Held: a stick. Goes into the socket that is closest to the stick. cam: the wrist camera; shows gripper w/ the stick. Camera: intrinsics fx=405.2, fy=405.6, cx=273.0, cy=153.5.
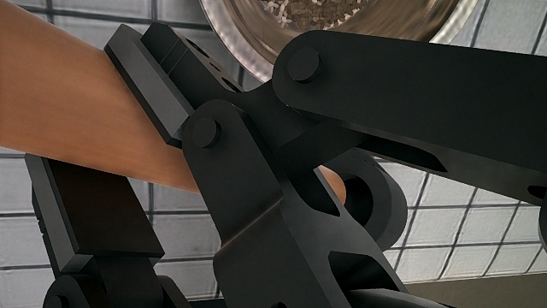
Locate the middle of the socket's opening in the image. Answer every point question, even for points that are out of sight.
(342, 203)

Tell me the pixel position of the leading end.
(321, 195)

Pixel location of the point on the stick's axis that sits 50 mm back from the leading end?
(268, 175)

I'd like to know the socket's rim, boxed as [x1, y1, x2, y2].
[313, 172, 373, 235]

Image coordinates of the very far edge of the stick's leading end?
(300, 187)

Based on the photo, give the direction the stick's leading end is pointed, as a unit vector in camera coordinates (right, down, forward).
[0.52, 0.24, 0.82]

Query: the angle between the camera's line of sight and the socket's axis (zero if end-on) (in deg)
22.9 deg

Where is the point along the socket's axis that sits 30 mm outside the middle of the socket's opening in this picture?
(316, 194)

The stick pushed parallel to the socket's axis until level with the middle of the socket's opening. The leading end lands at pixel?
(328, 198)

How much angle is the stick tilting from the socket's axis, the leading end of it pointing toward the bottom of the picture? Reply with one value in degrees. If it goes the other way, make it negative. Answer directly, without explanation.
0.3

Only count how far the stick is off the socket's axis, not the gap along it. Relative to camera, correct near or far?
Near

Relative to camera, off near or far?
Far
